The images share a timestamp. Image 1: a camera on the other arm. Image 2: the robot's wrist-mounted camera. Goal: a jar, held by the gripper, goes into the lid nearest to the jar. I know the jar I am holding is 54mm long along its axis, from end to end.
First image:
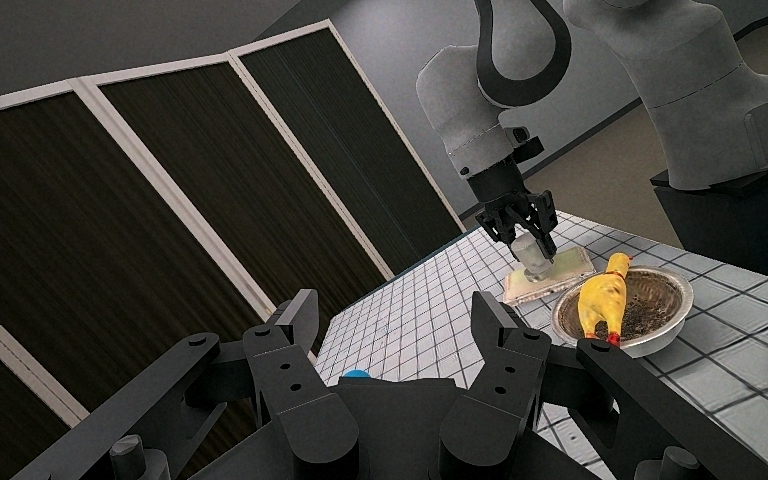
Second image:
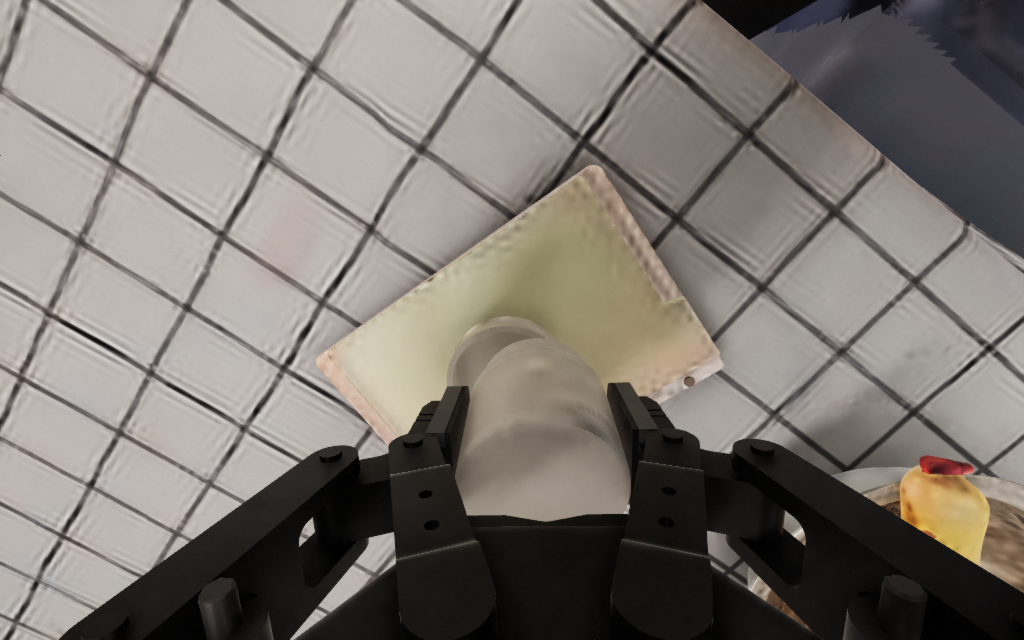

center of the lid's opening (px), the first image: (537, 267)
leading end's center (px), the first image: (541, 264)
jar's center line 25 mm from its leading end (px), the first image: (533, 253)
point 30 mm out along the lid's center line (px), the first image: (528, 253)
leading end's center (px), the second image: (537, 389)
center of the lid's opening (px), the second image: (507, 383)
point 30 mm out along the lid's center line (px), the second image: (504, 424)
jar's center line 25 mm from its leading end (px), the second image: (539, 429)
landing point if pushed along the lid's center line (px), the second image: (536, 382)
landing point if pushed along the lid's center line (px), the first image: (543, 267)
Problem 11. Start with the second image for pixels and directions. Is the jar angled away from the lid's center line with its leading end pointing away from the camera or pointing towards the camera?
towards
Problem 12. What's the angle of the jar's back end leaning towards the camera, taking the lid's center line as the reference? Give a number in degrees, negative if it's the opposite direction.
-5
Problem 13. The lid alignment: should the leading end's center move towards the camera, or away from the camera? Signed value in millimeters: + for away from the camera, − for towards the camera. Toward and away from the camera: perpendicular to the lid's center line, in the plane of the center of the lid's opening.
0.6
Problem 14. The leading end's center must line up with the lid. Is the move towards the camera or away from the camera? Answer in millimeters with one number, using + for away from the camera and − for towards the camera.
0.6
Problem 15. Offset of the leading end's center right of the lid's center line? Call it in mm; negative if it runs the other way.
11.3
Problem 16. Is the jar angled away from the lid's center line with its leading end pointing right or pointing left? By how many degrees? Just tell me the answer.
0°
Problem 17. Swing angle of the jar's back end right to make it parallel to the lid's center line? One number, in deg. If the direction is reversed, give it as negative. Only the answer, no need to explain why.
0
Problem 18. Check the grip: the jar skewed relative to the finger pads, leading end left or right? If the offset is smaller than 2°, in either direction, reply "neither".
neither
